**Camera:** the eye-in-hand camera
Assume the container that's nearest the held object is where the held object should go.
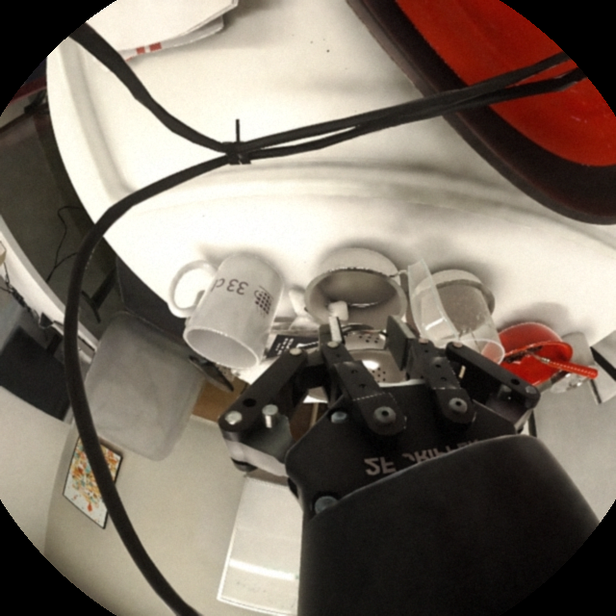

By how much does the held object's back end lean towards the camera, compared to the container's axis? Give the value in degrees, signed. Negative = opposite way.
3
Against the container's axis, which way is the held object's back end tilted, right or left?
Right
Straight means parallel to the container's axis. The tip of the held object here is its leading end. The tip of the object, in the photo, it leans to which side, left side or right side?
left
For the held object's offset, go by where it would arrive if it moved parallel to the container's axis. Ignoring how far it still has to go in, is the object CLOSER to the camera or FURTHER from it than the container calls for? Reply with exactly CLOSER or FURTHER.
FURTHER
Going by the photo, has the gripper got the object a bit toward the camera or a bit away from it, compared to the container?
A bit away from the camera, 13 mm.
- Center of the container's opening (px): (355, 306)
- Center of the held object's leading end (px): (350, 342)
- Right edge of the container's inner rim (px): (401, 310)
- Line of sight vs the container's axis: 51°
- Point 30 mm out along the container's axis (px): (352, 332)
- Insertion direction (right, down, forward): [0.19, -0.78, 0.60]
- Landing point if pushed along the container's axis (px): (353, 314)
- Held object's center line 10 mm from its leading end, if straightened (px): (349, 351)
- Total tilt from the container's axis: 11°
